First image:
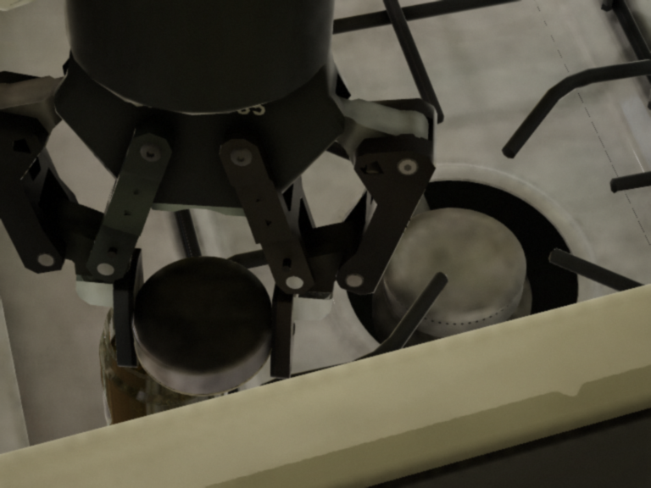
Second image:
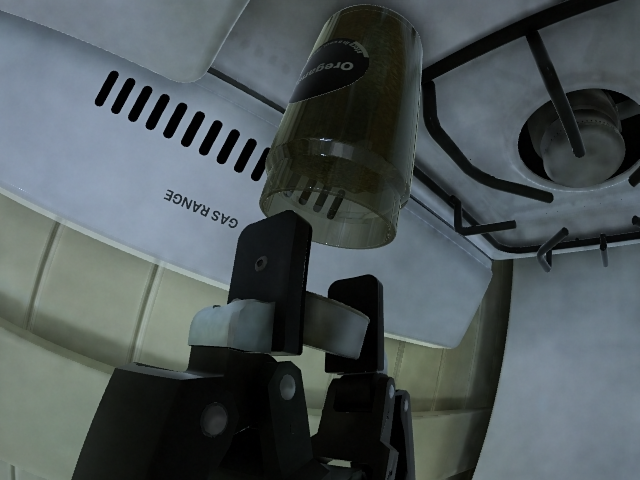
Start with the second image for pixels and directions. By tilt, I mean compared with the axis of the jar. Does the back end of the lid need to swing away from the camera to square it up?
Yes
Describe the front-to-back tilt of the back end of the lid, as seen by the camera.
Leaning toward the camera
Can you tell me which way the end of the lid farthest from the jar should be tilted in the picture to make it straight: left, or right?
Right
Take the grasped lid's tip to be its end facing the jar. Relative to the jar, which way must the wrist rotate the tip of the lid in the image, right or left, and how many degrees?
Left, 3 degrees
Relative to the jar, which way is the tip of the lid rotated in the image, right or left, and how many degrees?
Right, 3 degrees
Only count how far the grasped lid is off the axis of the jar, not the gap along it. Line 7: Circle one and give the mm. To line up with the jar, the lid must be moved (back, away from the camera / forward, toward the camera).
Forward, toward the camera, 20.5 mm
